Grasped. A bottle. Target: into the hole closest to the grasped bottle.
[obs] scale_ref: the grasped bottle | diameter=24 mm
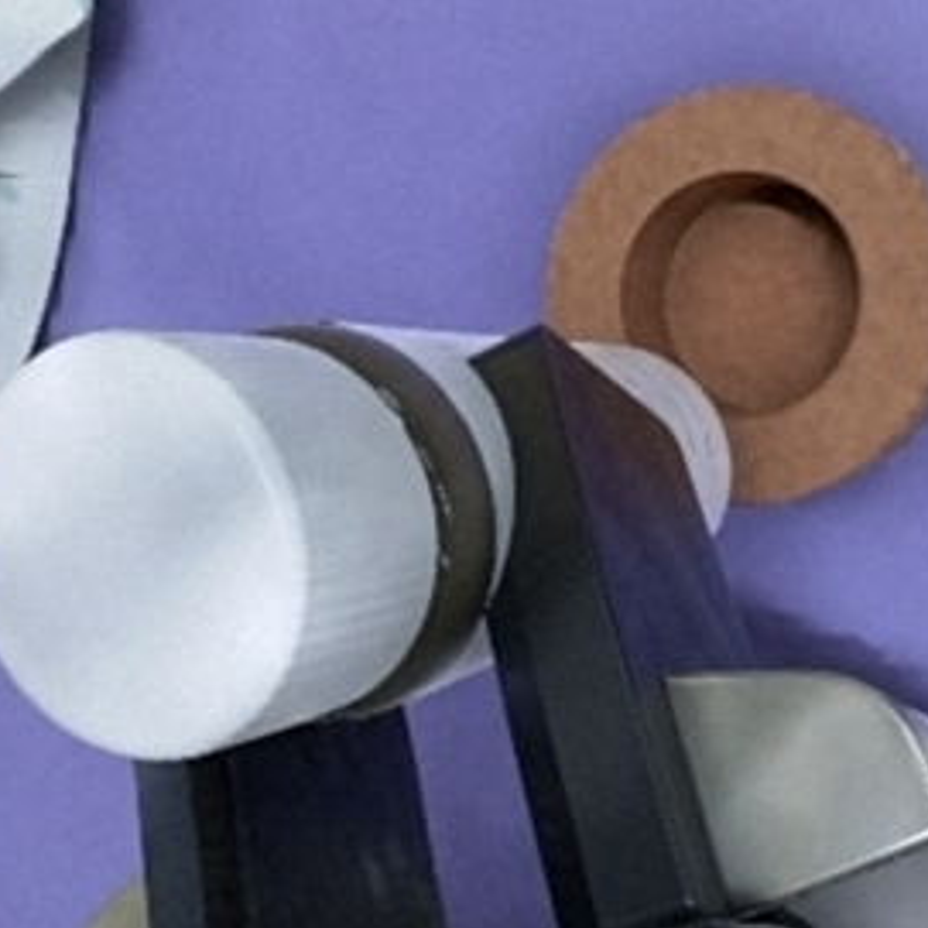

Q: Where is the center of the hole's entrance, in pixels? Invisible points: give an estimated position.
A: [737, 294]
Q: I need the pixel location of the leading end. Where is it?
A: [617, 466]
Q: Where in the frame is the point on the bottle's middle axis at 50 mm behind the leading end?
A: [371, 513]
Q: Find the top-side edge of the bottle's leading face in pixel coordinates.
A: [609, 348]
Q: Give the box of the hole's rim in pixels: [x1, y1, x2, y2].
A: [619, 170, 860, 419]
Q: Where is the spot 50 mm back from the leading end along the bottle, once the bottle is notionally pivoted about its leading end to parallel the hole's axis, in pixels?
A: [321, 524]
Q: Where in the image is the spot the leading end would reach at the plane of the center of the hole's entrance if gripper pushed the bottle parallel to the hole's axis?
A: [644, 461]
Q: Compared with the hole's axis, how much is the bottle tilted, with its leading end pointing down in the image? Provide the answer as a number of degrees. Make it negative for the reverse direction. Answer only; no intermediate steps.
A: +1
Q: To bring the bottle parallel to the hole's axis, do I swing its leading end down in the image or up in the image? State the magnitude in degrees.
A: up, 1 deg
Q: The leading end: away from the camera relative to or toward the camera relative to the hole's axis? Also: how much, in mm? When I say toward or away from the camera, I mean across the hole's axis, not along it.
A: away, 11.3 mm
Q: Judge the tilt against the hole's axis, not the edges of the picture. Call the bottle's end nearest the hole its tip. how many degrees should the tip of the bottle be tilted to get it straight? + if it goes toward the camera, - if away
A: +4°
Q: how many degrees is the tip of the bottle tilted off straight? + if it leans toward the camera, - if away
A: -4°
